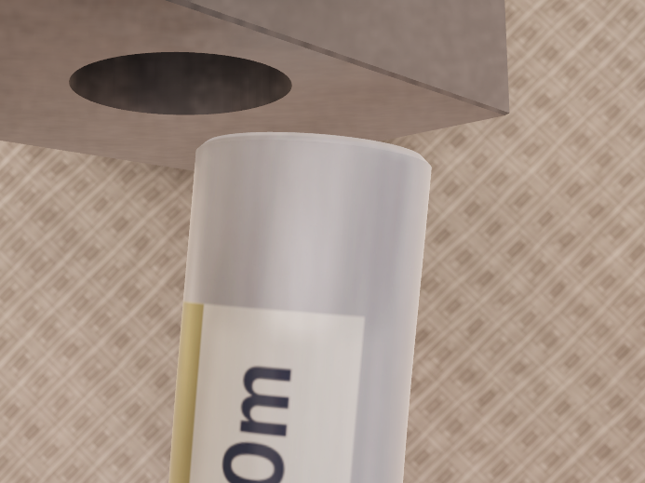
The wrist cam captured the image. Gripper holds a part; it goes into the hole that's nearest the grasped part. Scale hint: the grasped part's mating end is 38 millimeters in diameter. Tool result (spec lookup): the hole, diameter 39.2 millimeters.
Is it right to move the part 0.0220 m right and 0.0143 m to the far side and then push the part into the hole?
Not yet. That move goes the wrong way. Swing the part's tail end 6° right and 3° to the near side, pivoting on its leading end. Shift the part 0.0220 m left and 0.0143 m to the far side. Then push it straight in.

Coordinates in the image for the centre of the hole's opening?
(182, 87)

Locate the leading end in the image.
(314, 152)

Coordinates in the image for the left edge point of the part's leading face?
(196, 143)

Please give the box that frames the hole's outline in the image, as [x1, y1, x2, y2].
[69, 51, 291, 115]

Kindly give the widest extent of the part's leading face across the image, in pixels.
236

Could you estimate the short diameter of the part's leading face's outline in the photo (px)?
40

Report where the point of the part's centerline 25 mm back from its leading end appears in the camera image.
(302, 307)

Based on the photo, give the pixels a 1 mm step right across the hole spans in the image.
5.6

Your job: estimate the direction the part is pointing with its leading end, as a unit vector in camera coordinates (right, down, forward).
[0.08, -1.00, 0.03]

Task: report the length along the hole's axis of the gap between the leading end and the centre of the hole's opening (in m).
0.0151

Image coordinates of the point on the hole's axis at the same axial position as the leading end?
(183, 171)

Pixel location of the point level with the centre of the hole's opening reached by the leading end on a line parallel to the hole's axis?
(311, 61)
